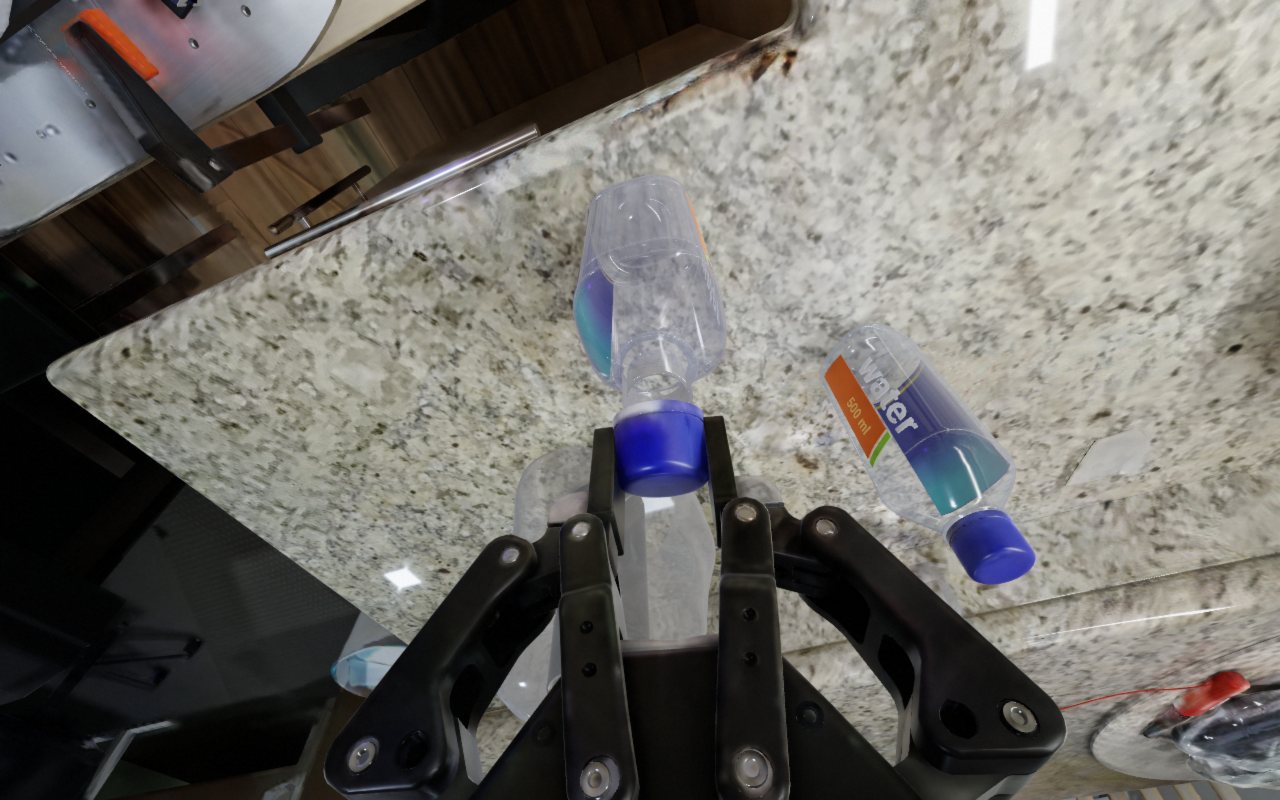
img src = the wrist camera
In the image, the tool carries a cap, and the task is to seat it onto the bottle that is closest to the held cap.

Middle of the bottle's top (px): (657, 400)
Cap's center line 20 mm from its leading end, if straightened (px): (661, 462)
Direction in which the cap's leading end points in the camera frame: [-0.06, -0.89, 0.45]
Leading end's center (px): (658, 419)
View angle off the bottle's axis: 38°
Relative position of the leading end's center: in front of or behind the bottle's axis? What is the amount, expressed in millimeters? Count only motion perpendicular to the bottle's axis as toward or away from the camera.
In front, 0.5 mm
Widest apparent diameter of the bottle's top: 71 px
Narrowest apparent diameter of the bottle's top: 56 px
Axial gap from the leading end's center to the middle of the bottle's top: 11.4 mm
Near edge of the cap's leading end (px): (656, 399)
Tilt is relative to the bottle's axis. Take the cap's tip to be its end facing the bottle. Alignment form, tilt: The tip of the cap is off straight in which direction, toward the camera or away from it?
The tip is off straight by 25° toward the camera.
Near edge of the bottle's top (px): (655, 370)
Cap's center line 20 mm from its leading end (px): (662, 476)
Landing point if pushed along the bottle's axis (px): (656, 398)
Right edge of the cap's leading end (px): (703, 416)
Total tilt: 25°
